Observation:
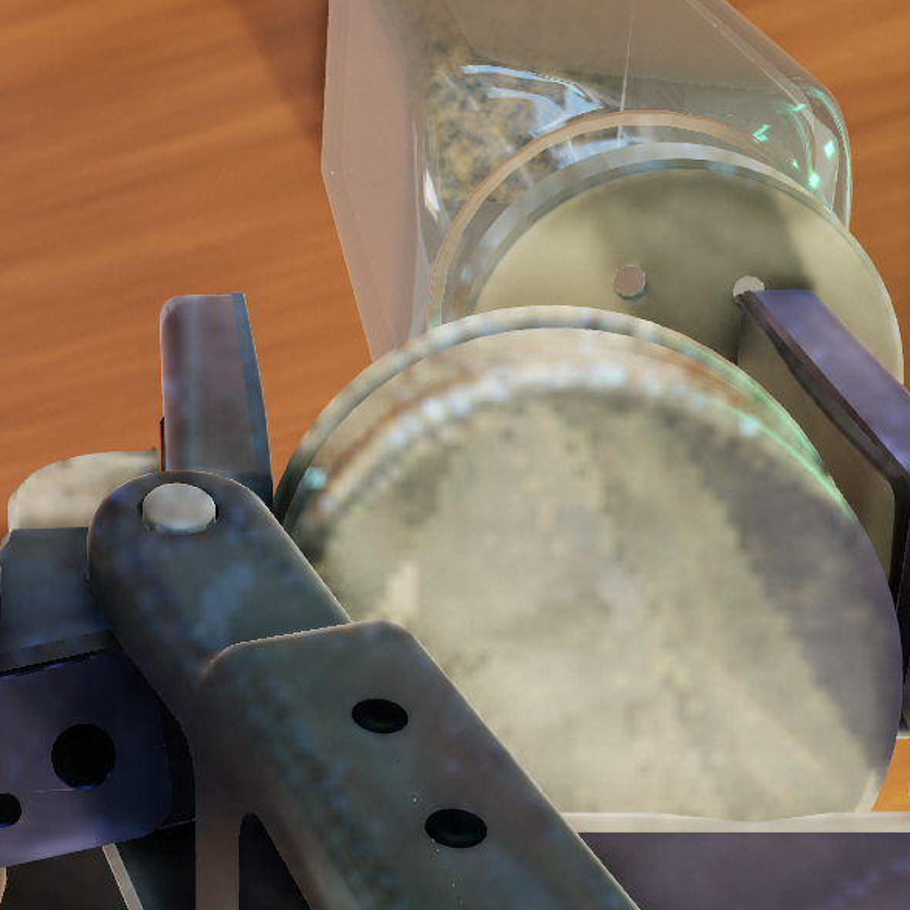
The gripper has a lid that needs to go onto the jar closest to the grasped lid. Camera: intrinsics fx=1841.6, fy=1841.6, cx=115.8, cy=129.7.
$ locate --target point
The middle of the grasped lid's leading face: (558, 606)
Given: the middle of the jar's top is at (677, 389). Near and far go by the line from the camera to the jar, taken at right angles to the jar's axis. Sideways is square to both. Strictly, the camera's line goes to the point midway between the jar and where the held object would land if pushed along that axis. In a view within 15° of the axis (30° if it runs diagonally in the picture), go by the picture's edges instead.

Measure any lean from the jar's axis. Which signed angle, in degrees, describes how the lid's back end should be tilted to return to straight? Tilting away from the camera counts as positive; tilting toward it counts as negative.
+6°
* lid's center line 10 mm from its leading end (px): (592, 667)
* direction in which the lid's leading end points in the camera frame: [0.00, -0.18, 0.98]
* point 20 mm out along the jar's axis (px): (754, 496)
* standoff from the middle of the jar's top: 28.4 mm
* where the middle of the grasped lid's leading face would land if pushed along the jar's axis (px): (482, 437)
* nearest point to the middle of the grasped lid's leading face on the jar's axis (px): (792, 550)
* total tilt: 7 degrees
